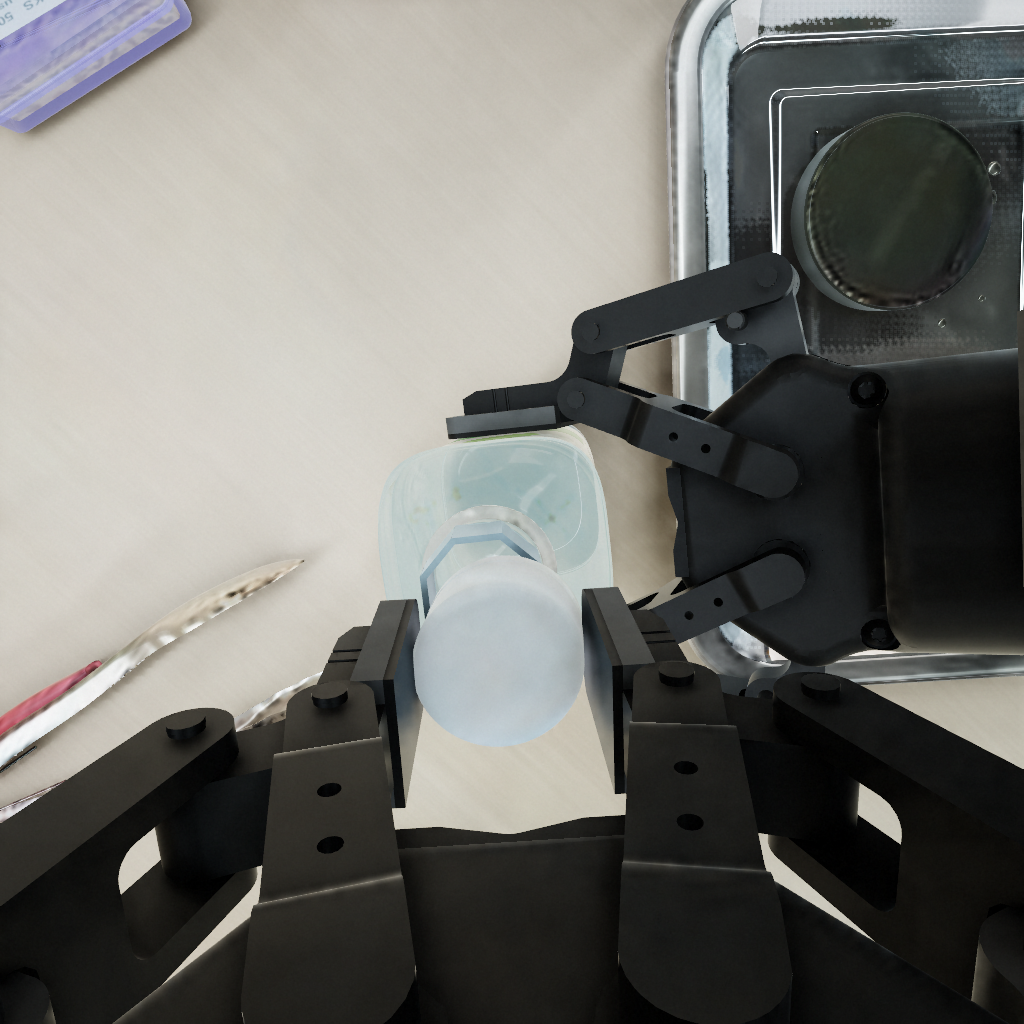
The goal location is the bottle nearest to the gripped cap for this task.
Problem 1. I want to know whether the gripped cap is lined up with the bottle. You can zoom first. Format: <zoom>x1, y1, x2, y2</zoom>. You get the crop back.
<zoom>350, 410, 690, 750</zoom>
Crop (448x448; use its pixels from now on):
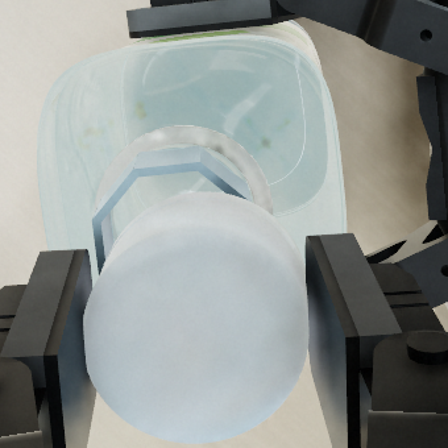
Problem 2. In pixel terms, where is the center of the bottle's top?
(176, 243)
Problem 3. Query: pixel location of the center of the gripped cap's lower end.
(204, 291)
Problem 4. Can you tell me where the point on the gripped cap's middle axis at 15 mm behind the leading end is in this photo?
(206, 326)
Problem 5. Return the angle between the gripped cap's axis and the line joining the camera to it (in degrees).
19.1
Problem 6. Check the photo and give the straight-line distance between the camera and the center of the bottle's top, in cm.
17.0 cm
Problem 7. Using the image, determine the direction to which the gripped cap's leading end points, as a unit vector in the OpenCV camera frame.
[-0.03, -0.18, 0.98]
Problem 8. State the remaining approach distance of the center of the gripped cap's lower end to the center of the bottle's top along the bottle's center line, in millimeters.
Hard to tell when looking along the axis: roughly 0 to 14 mm. A side view would help.
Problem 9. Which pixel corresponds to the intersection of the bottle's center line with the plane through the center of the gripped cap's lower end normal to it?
(175, 252)
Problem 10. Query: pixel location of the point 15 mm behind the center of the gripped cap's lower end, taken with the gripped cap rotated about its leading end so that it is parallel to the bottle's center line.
(205, 322)
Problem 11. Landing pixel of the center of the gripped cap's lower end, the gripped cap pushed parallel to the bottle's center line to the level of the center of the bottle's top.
(204, 281)
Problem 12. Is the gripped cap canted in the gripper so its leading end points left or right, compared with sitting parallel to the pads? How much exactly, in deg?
0.1° left
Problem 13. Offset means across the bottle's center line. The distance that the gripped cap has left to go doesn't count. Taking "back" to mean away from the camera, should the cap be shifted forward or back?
forward
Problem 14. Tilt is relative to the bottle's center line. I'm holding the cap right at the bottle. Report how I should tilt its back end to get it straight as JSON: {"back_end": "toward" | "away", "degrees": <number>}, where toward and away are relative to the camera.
{"back_end": "toward", "degrees": 2.3}
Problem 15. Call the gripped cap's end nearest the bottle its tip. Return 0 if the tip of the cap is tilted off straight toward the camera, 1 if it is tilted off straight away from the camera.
0
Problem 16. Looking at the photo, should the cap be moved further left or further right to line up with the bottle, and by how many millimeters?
Further left, 4.5 mm
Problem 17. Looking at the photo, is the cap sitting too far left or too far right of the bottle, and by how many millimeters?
Too far right, 4.5 mm
